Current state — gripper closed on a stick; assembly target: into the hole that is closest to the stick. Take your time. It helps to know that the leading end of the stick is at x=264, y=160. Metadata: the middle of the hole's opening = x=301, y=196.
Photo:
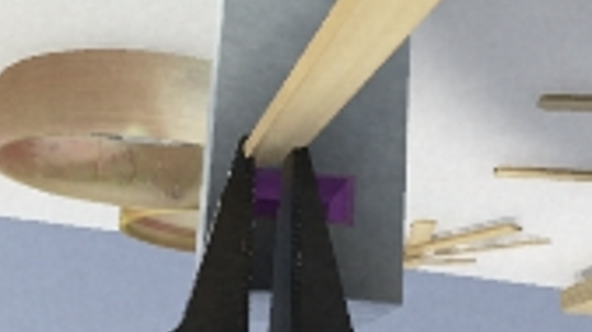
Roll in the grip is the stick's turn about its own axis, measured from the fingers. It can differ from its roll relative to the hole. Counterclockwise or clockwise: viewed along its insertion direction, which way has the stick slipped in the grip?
It has slipped counterclockwise in the grip.
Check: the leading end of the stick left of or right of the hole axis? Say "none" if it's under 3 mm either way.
Left
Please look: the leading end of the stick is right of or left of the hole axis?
Left
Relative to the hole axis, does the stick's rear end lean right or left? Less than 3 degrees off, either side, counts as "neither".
Right
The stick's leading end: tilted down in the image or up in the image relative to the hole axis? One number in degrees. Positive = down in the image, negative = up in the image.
-2.4
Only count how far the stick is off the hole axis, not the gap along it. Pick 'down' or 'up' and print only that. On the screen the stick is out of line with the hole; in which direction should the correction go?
down
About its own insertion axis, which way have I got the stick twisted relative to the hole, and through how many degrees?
Counterclockwise, through 19.5 degrees.
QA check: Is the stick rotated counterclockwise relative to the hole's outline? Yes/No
Yes
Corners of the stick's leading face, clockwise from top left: x=235, y=161, x=289, y=148, x=292, y=159, x=238, y=172
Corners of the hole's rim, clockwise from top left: x=257, y=171, x=347, y=179, x=345, y=221, x=254, y=213
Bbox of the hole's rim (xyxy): [254, 171, 347, 221]
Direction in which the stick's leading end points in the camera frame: [-0.11, 0.22, 0.97]
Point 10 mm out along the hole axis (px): x=311, y=180
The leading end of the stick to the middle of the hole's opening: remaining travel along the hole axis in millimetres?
Hard to tell when looking along the axis: about 0 to 12 mm. A side view would settle it.
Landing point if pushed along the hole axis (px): x=260, y=169
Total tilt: 4.4 degrees
